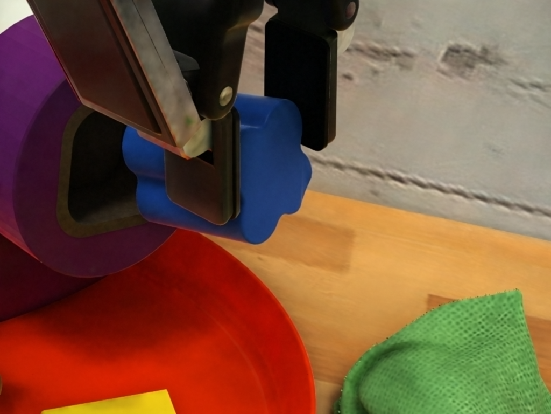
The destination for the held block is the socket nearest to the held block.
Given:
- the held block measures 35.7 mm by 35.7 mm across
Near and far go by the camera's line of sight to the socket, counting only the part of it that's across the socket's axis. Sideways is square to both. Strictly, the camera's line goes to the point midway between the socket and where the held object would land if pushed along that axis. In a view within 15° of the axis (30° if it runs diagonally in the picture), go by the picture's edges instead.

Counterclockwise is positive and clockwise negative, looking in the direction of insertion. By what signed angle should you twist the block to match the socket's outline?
-18.5°

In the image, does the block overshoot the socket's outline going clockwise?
No.

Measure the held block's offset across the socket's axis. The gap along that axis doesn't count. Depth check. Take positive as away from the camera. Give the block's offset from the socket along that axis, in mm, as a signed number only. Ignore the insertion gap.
+9.1

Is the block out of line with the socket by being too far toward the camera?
No

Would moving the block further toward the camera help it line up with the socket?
Yes

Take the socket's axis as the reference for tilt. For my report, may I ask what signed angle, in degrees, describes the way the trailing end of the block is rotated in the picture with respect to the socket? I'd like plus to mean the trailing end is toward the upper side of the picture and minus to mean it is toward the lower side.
+14.3°

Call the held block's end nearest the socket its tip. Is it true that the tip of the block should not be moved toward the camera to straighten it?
Yes

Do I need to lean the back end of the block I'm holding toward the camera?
Yes.

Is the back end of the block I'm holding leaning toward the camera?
No.

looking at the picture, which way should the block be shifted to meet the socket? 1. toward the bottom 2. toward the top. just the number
1
